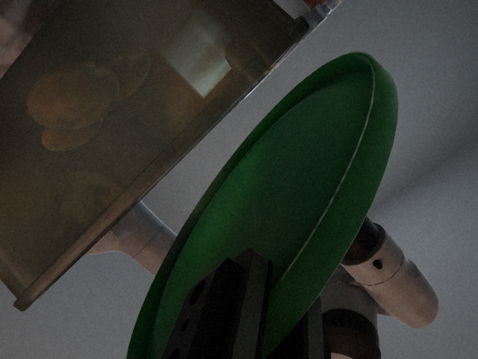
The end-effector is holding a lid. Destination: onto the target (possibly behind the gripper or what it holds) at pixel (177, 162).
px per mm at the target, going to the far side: 0.0
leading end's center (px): (229, 197)
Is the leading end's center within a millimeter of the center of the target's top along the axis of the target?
no
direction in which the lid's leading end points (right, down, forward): [-0.79, -0.57, -0.21]
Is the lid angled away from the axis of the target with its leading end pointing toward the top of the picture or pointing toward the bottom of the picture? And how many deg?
9.4 degrees down
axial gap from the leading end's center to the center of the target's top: 36 mm
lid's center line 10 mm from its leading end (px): (242, 206)
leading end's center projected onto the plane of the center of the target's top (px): (185, 153)
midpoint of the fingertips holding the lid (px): (261, 302)
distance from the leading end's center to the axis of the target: 14 mm
